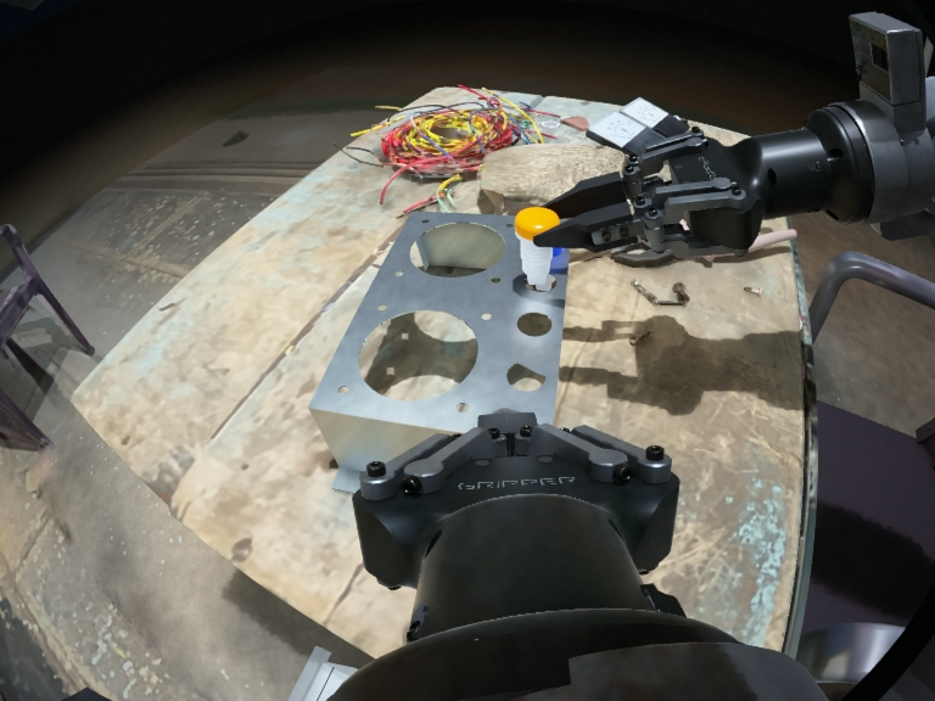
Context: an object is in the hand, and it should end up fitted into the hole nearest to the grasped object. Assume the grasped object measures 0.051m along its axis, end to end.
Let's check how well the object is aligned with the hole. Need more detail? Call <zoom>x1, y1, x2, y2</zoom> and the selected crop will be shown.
<zoom>480, 200, 610, 330</zoom>
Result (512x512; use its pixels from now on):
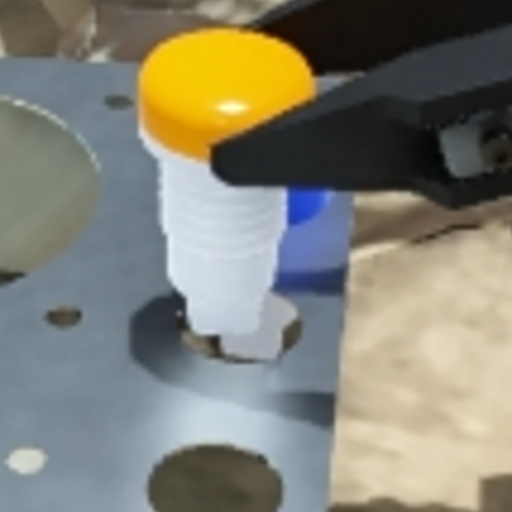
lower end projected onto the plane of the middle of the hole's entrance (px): [220, 325]
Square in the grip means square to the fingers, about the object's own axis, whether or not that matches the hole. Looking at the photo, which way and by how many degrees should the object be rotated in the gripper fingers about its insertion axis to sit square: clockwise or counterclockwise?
clockwise, 8°
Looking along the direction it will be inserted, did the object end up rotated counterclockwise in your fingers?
Yes
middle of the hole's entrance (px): [240, 322]
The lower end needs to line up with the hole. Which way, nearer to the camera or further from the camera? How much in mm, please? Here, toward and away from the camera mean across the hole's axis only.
further, 1.0 mm
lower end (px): [220, 312]
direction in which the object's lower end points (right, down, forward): [0.08, 0.65, 0.75]
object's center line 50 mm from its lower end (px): [227, 63]
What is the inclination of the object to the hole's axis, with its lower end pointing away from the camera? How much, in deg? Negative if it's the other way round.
+1
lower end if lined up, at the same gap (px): [240, 309]
